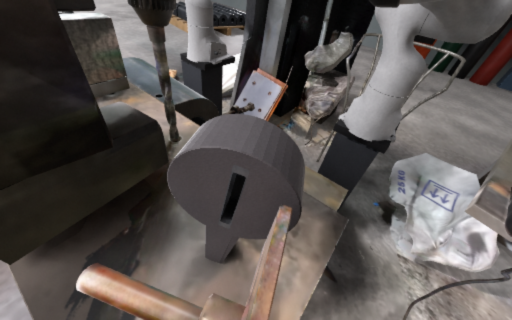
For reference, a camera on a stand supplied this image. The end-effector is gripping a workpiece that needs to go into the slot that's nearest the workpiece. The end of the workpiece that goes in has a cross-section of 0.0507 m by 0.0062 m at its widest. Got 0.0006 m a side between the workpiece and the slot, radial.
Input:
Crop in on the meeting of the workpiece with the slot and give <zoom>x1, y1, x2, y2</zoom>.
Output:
<zoom>190, 80, 420, 310</zoom>
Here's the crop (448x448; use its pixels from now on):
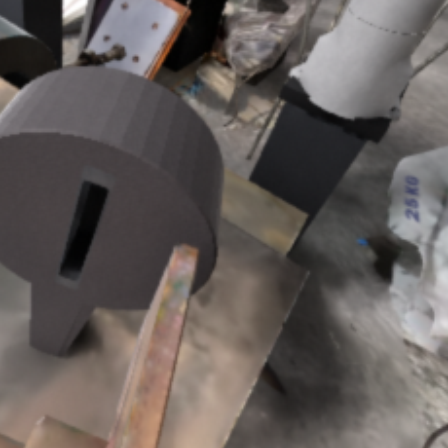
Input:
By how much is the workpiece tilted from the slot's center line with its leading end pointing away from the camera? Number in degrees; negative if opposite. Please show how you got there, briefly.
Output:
If it were straight, the workpiece would be seen about 60° from end-on
It's seen about 58° from end-on
Its back end leans 60 - 58 = 2° toward the camera, so its leading end points away from the camera
Final answer: 2
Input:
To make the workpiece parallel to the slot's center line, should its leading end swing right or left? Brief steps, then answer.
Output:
Leading end at [166, 294]
30 mm back along its center line: [137, 406]
If it were straight, that would be at [144, 409]
The difference has a component of 8.0 px left
At about 4.38 px/mm, that's 8.0 / 4.38 = 1.8 mm
Its back end leans asin(1.8 / 30) = 3° that way, so its leading end points right
Final answer: Left
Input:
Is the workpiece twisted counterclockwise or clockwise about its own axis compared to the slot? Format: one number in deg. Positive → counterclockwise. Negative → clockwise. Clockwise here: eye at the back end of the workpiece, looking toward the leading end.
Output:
5
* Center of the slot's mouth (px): [80, 238]
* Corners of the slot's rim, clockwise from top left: [83, 179], [109, 188], [77, 282], [58, 275]
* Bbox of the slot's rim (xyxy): [58, 179, 109, 282]
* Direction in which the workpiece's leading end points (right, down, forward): [0.29, -0.60, 0.74]
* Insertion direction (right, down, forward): [0.23, -0.64, 0.73]
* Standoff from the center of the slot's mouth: 9.9 mm
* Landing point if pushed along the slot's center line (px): [171, 265]
